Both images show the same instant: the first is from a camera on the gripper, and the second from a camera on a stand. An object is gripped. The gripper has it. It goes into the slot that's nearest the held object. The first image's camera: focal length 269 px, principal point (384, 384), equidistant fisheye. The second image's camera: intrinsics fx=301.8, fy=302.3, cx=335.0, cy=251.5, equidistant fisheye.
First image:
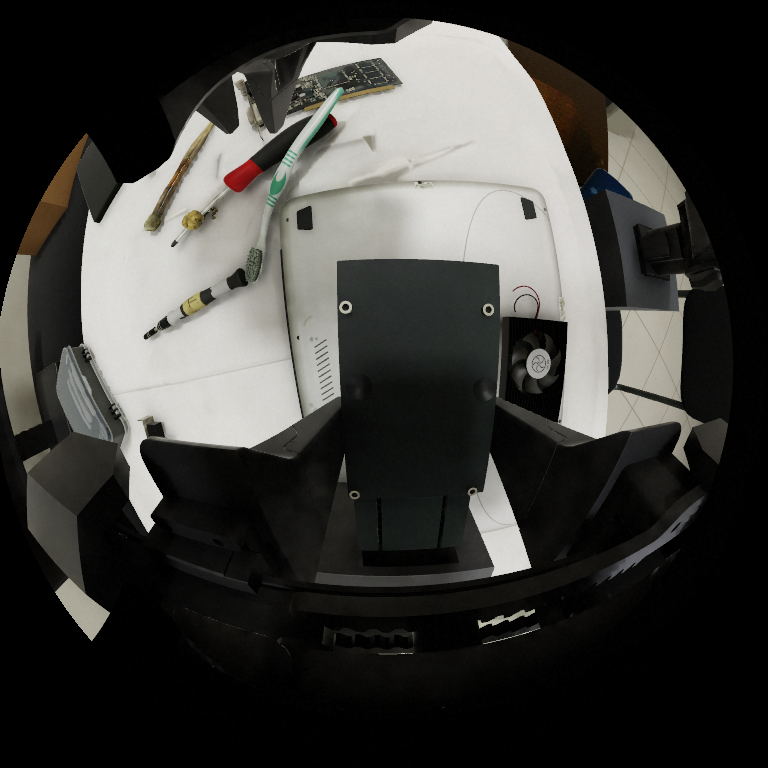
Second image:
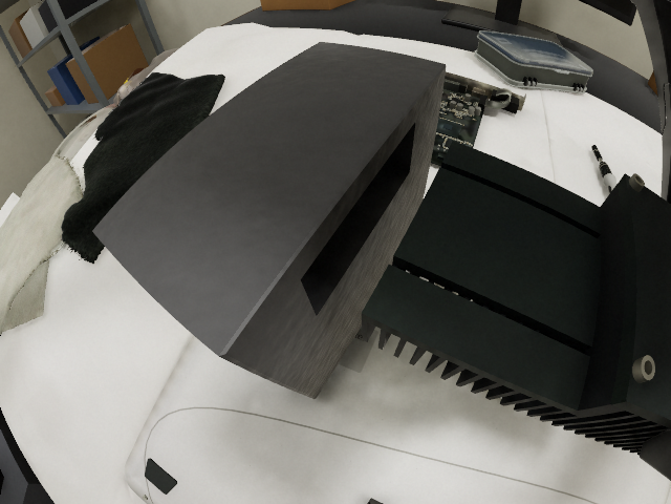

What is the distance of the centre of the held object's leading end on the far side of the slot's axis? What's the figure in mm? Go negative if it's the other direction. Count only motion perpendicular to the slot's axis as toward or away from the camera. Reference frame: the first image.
2

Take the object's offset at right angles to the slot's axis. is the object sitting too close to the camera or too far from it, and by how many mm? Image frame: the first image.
too far from the camera, 2 mm

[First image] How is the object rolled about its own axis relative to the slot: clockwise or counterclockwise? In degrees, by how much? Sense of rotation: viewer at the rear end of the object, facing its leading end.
0°

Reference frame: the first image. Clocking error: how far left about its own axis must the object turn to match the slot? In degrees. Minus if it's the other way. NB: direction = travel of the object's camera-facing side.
0

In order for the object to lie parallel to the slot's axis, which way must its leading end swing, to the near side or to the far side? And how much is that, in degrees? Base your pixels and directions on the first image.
near side, 1°

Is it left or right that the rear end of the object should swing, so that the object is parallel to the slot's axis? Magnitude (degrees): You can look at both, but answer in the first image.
right, 1°

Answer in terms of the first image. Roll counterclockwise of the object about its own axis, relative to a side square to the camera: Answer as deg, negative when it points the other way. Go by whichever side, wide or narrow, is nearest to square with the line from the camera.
6
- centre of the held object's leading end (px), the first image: (409, 537)
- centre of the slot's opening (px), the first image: (408, 553)
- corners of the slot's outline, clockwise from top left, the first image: (361, 541), (452, 538), (459, 562), (358, 566)
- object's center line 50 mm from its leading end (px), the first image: (412, 464)
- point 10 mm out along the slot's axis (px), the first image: (409, 542)
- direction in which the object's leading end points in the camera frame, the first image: [0.01, 0.98, 0.22]
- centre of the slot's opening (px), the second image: (371, 210)
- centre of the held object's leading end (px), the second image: (414, 232)
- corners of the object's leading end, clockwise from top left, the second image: (452, 140), (441, 187), (362, 339), (361, 312)
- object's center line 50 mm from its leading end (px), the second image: (582, 309)
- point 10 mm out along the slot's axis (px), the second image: (406, 225)
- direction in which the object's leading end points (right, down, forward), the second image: [-0.86, -0.39, 0.34]
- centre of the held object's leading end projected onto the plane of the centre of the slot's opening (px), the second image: (371, 213)
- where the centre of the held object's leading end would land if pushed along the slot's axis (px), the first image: (408, 551)
